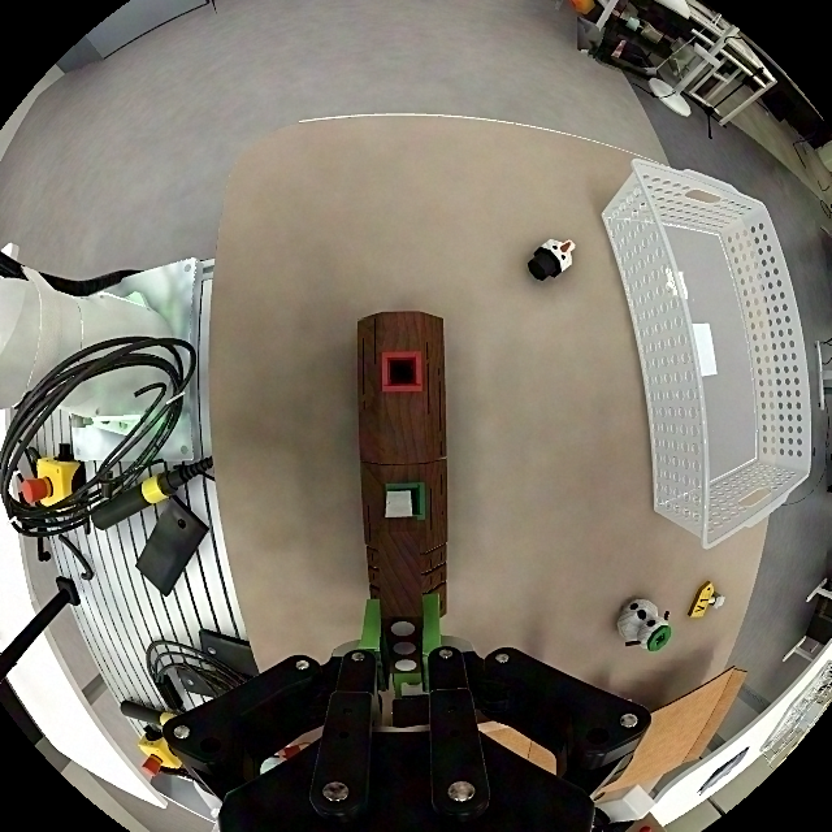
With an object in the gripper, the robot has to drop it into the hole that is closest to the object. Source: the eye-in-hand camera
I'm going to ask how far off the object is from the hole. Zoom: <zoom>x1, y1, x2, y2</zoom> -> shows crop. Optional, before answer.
<zoom>330, 430, 460, 560</zoom>
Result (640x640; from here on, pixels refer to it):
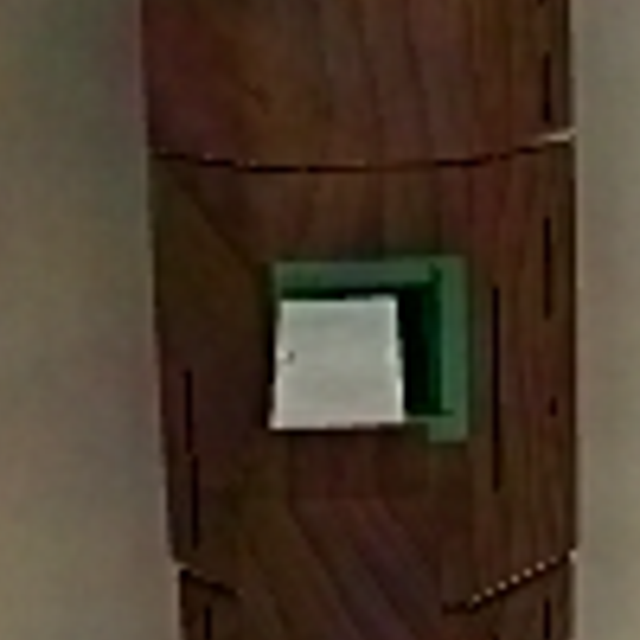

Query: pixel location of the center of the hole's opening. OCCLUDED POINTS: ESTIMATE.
(370, 353)

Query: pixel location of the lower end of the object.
(340, 334)

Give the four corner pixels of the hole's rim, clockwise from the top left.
(303, 293), (433, 288), (436, 411), (308, 416)

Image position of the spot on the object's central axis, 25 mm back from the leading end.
(340, 457)

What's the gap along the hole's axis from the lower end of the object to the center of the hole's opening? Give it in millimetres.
Unclear from this far: roughly 0 to 18 mm. A closer look would help.

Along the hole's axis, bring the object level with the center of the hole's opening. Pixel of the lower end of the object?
(339, 322)

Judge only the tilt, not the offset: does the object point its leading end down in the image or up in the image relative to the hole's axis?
Up

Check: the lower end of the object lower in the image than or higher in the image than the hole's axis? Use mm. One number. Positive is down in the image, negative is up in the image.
-3.5

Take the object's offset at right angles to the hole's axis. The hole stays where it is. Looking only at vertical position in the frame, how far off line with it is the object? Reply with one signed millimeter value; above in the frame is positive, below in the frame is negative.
+3.5 mm
